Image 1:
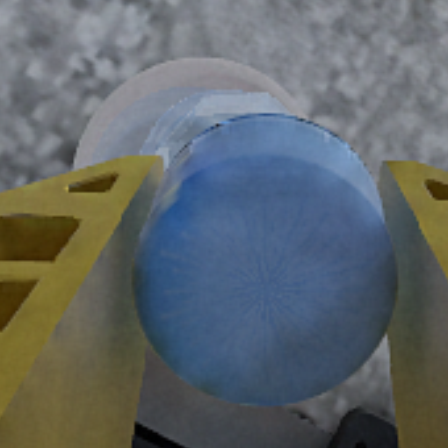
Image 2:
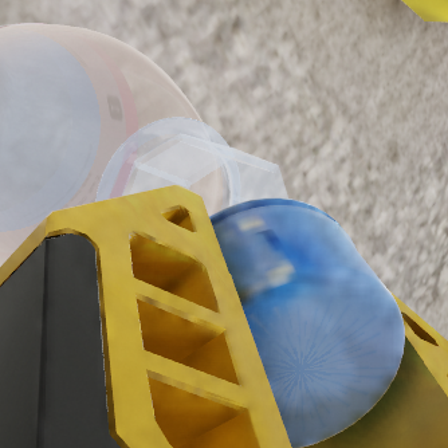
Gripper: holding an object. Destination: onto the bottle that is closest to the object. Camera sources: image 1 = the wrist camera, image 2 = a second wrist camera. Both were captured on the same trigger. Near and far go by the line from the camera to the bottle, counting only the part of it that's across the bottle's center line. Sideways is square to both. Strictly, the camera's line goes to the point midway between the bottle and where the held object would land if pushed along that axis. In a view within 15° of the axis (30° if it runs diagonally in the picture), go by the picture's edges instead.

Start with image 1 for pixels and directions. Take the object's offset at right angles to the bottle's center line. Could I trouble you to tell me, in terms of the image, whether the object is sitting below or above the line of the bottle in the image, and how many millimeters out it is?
Below, 6.8 mm

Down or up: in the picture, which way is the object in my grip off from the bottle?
down

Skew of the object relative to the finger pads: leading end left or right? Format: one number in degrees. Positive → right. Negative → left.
0

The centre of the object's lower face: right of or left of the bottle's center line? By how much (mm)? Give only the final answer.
right, 2.1 mm

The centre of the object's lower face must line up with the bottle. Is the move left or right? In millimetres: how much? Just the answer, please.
left, 2.1 mm

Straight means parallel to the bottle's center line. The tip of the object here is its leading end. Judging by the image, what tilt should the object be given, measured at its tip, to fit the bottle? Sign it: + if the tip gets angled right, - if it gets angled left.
-12°

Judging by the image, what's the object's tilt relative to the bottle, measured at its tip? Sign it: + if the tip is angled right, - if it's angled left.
12°

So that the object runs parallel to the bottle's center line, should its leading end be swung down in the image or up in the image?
down

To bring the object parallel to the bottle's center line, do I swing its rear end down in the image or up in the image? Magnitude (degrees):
up, 21 degrees
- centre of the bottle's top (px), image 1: (244, 174)
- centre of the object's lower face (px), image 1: (267, 221)
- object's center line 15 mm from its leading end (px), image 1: (265, 273)
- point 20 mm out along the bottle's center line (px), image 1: (272, 170)
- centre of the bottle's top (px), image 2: (233, 229)
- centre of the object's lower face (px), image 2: (255, 286)
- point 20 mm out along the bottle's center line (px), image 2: (322, 268)
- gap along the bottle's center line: 7.6 mm
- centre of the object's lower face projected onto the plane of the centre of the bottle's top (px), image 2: (225, 271)
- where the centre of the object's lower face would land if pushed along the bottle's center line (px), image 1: (257, 219)

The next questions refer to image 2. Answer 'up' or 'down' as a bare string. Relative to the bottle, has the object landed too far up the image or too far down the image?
down

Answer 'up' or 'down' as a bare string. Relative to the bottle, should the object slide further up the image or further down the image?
up
